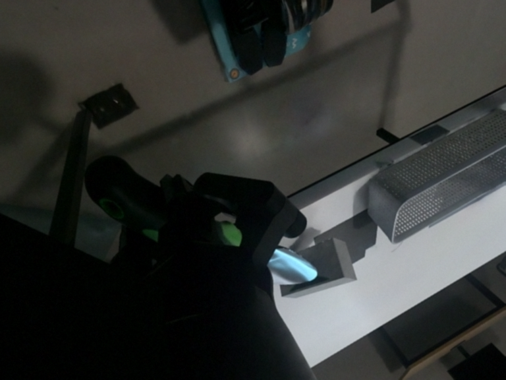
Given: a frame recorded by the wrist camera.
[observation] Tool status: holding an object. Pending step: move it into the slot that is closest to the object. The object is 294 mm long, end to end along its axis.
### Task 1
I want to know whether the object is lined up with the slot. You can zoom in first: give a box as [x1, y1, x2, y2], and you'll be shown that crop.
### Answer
[150, 130, 360, 340]
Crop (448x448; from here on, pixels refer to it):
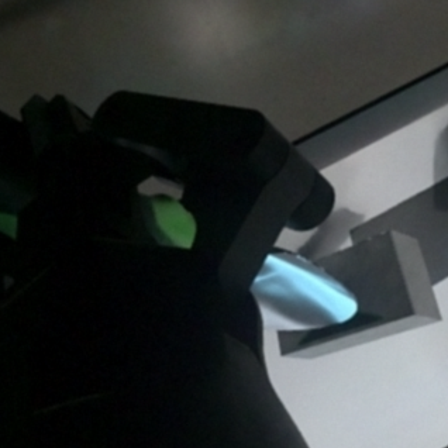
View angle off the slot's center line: 34°
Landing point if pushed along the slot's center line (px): [339, 324]

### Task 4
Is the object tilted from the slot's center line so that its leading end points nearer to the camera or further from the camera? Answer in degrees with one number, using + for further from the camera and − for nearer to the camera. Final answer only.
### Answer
10
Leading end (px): [332, 323]

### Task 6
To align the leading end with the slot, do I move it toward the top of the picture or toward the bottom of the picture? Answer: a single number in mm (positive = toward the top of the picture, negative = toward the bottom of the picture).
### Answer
-0.4
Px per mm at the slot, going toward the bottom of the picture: 1.7
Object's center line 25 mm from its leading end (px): [314, 313]

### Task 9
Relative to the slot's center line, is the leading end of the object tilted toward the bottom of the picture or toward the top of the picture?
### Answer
Down

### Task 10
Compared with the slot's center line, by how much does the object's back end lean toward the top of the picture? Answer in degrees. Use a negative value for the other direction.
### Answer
9
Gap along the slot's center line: 8.1 mm
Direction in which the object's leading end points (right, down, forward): [0.54, 0.46, 0.71]
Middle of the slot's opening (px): [336, 325]
